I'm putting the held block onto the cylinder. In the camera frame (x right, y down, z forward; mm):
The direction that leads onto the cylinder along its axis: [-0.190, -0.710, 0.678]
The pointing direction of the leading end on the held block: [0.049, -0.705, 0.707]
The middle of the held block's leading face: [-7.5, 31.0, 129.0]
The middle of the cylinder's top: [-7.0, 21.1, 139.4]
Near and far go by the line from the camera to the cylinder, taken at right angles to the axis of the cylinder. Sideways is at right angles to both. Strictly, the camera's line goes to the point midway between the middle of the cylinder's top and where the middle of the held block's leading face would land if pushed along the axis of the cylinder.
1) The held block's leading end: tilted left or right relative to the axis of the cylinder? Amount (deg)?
14° right
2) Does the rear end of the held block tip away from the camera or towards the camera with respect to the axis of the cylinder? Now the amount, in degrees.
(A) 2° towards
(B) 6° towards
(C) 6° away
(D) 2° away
A
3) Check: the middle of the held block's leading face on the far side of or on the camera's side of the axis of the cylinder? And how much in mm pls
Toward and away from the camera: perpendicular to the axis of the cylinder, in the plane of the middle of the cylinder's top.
0.8 mm to the camera's side
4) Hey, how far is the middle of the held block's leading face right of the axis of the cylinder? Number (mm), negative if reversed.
-3.2
